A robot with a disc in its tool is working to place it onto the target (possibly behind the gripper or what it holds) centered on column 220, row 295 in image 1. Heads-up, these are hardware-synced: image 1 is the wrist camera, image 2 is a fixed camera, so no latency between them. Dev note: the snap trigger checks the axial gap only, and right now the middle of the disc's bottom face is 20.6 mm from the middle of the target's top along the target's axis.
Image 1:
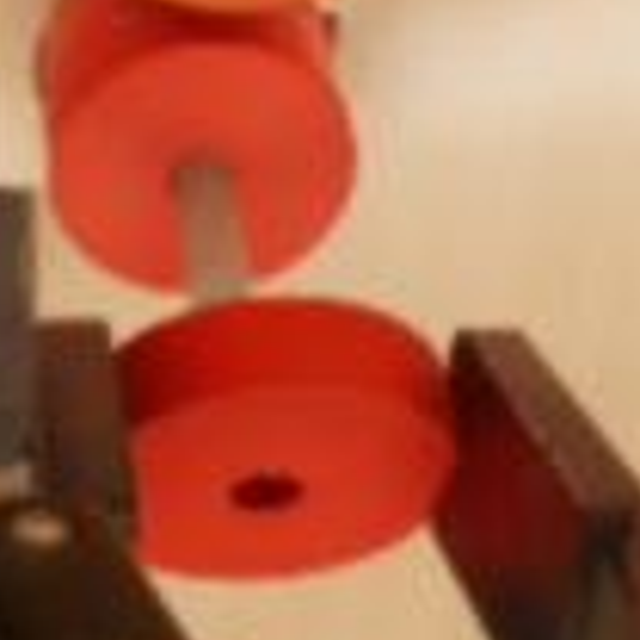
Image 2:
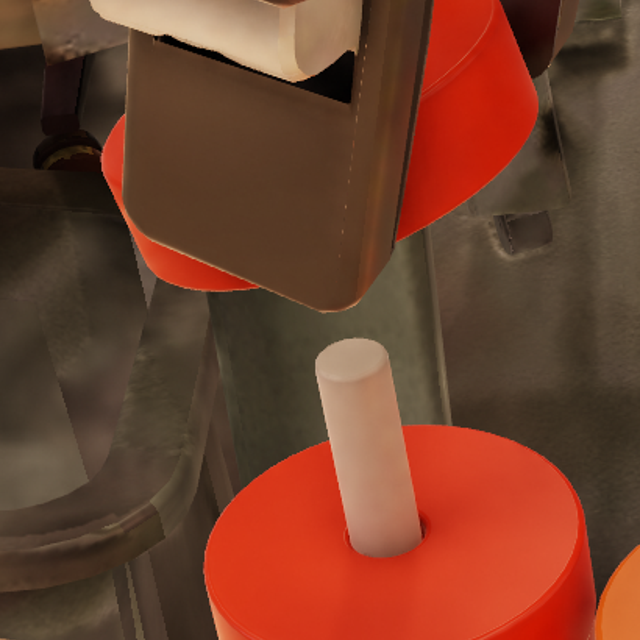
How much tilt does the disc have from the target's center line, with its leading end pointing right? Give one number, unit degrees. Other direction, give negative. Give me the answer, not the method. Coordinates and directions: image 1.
3.1

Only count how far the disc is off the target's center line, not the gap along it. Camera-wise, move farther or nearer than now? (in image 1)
Farther

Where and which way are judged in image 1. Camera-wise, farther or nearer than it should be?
Nearer

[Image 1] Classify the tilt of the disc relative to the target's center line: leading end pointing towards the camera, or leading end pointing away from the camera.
Towards

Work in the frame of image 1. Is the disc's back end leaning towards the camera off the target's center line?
No
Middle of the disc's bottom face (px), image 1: (261, 404)
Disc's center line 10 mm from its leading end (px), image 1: (271, 493)
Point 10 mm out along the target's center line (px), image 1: (230, 357)
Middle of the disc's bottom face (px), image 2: (338, 177)
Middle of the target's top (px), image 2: (350, 356)
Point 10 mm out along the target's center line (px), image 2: (332, 266)
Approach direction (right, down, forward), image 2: [0.23, 0.84, 0.49]
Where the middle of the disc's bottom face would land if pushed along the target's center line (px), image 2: (375, 370)
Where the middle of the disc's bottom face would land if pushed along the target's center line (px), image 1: (237, 271)

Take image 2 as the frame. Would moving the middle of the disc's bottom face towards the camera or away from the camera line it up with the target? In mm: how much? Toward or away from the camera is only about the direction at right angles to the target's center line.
Away, 3.0 mm

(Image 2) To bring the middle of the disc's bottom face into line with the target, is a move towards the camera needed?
No
